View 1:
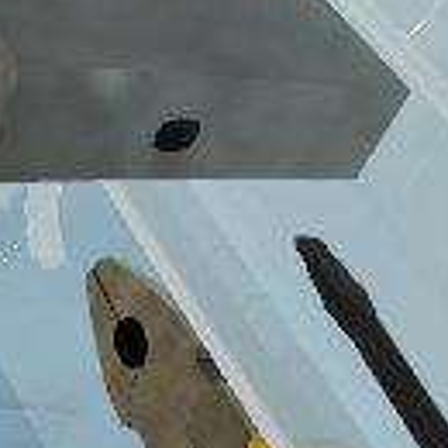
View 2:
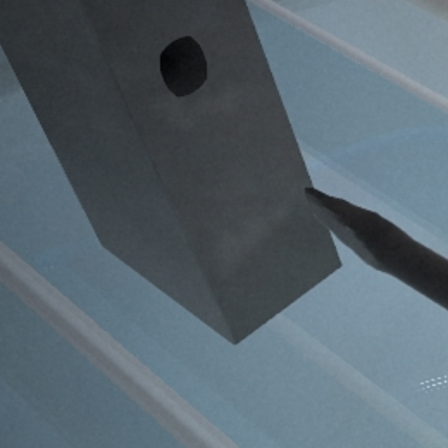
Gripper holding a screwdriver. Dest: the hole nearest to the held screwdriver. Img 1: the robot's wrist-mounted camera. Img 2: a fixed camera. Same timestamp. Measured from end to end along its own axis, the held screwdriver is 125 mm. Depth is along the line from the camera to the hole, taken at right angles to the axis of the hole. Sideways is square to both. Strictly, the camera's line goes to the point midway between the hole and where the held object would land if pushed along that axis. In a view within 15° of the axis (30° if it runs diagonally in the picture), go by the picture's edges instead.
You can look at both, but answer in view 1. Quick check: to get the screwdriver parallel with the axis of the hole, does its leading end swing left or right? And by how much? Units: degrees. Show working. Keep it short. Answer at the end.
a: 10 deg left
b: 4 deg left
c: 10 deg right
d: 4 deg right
Leading end at (305, 237)
30 mm back along its center line: (423, 419)
If it were straight, that would be at (441, 413)
The difference has a component of 18.1 px left
At about 8.71 px/mm, that's 18.1 / 8.71 = 2.1 mm
Its back end leans asin(2.1 / 30) = 4° that way, so its leading end points right
=> b

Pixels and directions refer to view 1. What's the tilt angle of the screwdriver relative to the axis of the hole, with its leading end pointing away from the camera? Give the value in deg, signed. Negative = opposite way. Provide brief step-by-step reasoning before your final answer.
Leading end at (305, 237)
30 mm back along its center line: (423, 419)
If it were straight, that would be at (441, 413)
The difference has a component of 4.5 px toward the camera
At about 3.18 px/mm, that's 4.5 / 3.18 = 1.4 mm
Its back end leans asin(1.4 / 30) = 3° that way, so its leading end points away from the camera
=> 3

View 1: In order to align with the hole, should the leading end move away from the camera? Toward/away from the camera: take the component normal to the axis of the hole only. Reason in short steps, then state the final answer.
View 1: leading end at (305, 237), hole at (176, 135)
View 2: leading end at (311, 202), hole at (183, 66)
Let g be the gap along the axis, d the offset away from view 1's camera, and s the offset to the right in view 1
s ≈ 5.1 mm
In view 1 it looks 20.1 mm out along the axis: 0.77 g + 0.64 d - 0.01 s = 20.1
In view 2 it looks 5.4 mm across the axis (down is positive): 0.93 d - 0.37 s = 5.4
Solving: g = 19.7 mm, d = 7.8 mm
=> No

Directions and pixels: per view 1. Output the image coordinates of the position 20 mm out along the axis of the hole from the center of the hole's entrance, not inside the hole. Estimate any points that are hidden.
(253, 237)

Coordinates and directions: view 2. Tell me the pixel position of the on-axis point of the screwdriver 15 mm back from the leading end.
(394, 252)

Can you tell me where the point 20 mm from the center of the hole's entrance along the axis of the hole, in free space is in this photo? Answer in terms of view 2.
(293, 132)

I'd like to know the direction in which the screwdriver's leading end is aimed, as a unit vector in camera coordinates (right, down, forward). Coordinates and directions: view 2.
[-0.68, -0.36, 0.64]

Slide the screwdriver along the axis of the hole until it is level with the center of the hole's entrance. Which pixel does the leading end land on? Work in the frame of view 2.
(206, 135)

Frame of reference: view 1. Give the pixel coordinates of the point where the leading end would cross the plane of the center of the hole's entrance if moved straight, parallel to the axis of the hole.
(229, 140)
